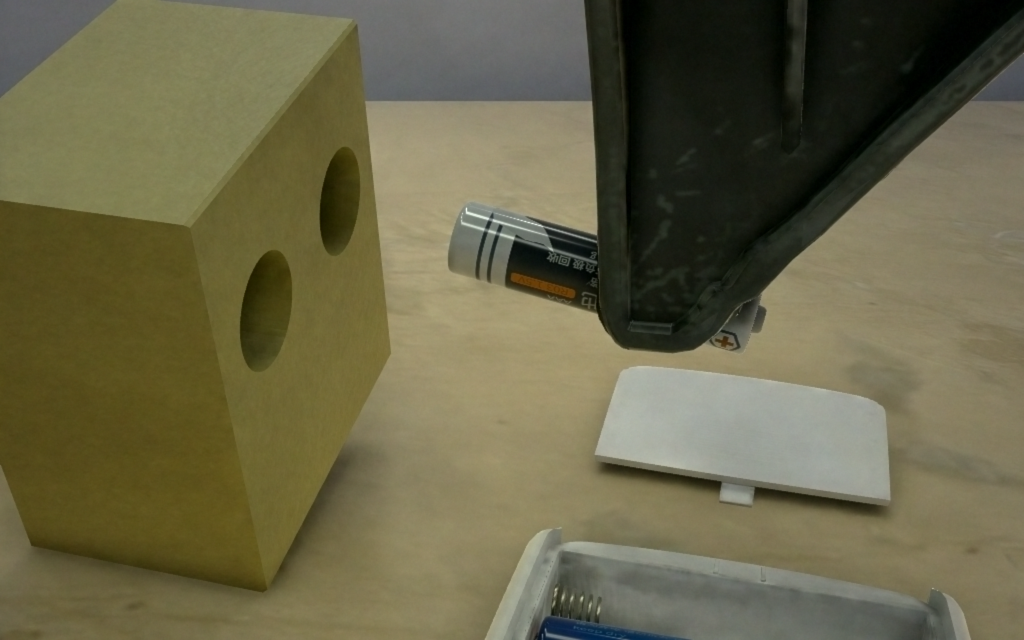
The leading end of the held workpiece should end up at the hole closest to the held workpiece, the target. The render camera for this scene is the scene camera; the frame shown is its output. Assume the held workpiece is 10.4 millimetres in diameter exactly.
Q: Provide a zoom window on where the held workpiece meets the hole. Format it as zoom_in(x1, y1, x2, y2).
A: zoom_in(230, 60, 630, 460)
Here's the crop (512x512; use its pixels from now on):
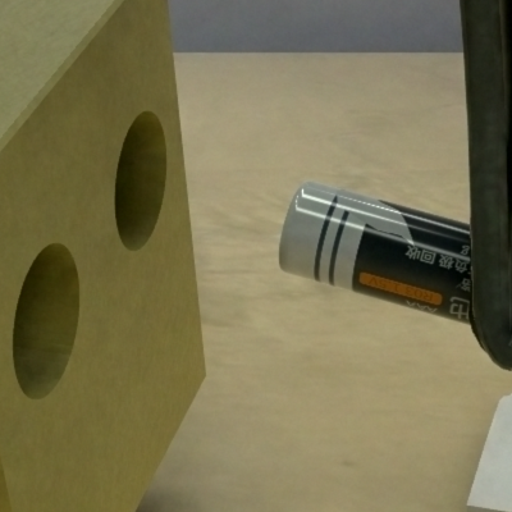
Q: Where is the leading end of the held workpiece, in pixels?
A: (291, 225)
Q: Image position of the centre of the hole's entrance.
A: (141, 181)
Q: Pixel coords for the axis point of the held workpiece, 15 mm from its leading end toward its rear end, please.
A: (423, 261)
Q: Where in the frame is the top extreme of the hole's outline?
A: (150, 110)
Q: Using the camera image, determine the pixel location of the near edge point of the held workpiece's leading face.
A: (280, 224)
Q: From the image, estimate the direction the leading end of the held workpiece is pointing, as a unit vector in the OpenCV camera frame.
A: [-0.95, -0.27, 0.16]
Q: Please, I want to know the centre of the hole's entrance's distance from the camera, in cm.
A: 18.0 cm
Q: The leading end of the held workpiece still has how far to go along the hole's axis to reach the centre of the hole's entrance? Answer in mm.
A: 17.4 mm
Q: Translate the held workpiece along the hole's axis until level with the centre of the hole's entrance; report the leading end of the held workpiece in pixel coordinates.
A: (142, 205)
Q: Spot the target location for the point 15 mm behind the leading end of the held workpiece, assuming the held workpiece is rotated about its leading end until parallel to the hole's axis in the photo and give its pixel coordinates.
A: (426, 242)
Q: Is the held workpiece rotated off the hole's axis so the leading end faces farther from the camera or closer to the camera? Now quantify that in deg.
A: closer, 2°
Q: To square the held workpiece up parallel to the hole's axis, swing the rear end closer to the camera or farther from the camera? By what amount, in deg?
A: closer, 2°
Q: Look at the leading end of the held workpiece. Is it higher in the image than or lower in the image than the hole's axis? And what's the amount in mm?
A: lower, 2.6 mm
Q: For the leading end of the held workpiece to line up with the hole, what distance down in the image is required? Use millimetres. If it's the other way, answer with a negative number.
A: -2.6
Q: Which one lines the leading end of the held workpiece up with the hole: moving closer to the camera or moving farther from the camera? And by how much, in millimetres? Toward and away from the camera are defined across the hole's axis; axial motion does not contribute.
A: closer, 1.2 mm
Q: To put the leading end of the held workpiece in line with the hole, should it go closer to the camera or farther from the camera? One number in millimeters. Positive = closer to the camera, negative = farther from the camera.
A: 1.2
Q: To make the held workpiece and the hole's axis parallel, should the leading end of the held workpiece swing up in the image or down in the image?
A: down
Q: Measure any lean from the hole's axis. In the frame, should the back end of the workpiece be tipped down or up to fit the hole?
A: up
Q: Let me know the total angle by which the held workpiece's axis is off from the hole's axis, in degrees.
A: 8°
